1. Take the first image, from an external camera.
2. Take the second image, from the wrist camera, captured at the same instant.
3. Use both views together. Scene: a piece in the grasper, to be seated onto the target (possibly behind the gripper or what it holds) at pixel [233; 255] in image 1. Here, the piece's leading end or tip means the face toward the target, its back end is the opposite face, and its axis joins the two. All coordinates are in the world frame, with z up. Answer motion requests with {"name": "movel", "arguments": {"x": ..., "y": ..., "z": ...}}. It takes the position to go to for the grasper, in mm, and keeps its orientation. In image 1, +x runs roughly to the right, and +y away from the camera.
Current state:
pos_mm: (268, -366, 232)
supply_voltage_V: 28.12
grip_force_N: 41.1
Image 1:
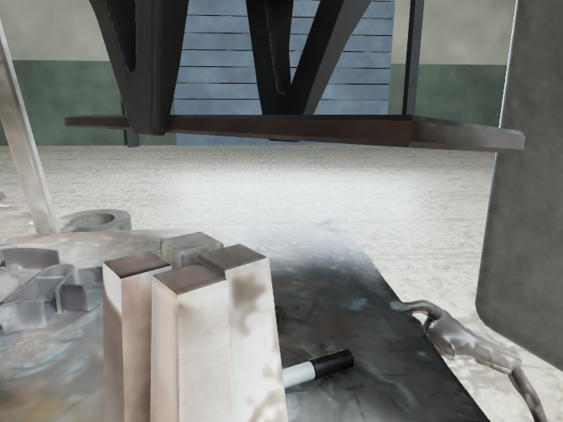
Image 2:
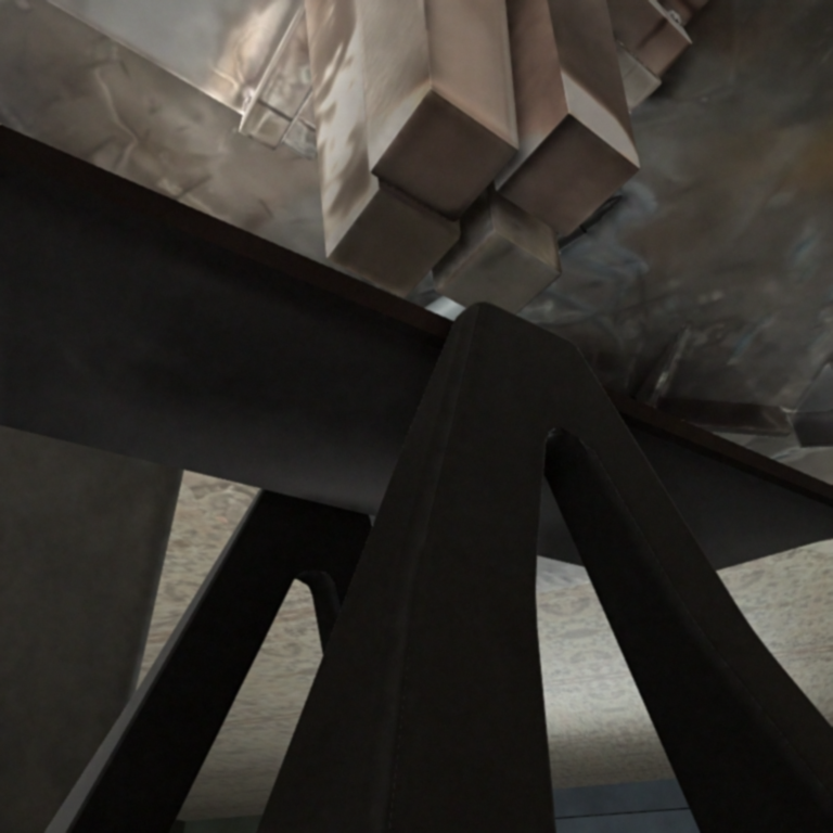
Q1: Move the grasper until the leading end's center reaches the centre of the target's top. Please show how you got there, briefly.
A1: Now at (268, -366, 232)
Move by (2, 1, -38)
x: 268 + 2 = 270
y: -366 + 1 = -365
z: 232 - 38 = 194
Answer: {"name": "movel", "arguments": {"x": 270, "y": -365, "z": 194}}

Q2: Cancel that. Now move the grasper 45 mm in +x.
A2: {"name": "movel", "arguments": {"x": 313, "y": -366, "z": 232}}
